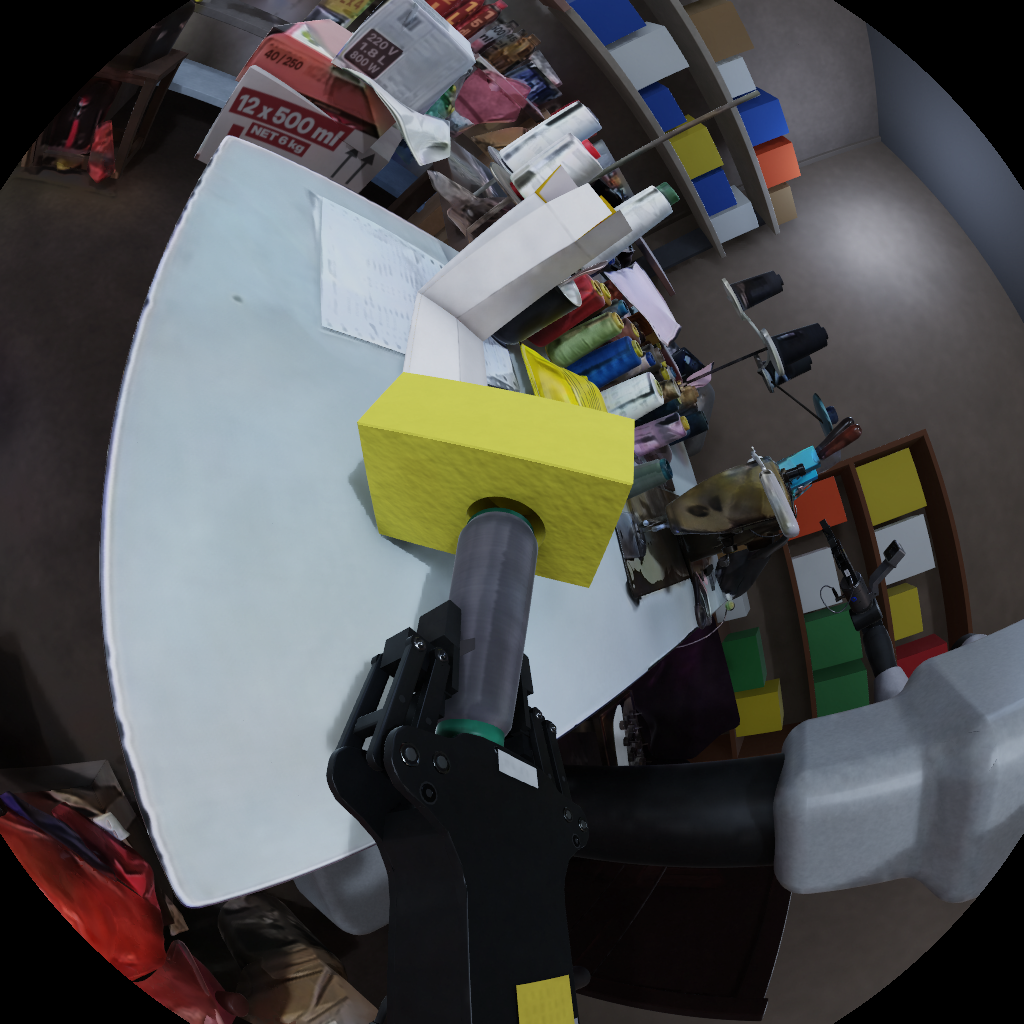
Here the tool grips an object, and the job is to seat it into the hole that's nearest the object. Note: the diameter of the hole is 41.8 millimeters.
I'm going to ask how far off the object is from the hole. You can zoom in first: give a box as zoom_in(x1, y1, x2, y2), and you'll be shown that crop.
zoom_in(310, 380, 700, 770)
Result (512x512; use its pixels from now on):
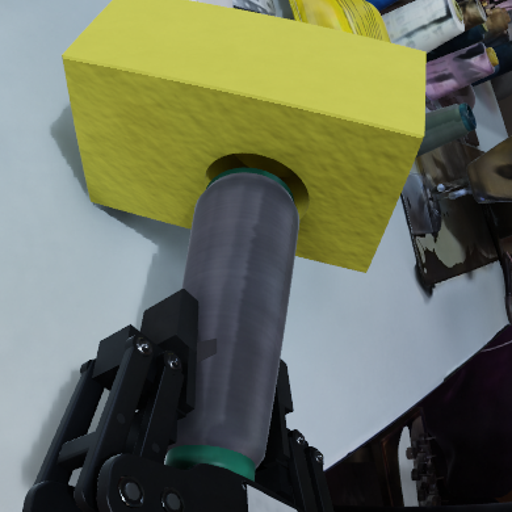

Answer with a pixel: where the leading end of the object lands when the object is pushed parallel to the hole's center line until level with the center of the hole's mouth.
(252, 192)

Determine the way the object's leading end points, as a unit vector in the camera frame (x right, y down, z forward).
[0.08, -0.62, 0.78]

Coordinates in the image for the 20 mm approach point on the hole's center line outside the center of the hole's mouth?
(242, 233)

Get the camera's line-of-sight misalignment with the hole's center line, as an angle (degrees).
50°

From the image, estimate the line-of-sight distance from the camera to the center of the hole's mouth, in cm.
21.1 cm

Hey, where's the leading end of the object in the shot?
(248, 203)

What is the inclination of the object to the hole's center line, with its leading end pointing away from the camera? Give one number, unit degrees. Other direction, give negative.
10

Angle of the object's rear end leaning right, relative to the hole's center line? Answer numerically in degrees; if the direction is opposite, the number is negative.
7

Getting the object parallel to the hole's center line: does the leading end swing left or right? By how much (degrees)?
right, 7°

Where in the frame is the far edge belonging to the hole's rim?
(245, 224)

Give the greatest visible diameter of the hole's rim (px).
108 px

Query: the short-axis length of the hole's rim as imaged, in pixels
70 px

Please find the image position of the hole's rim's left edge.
(204, 175)
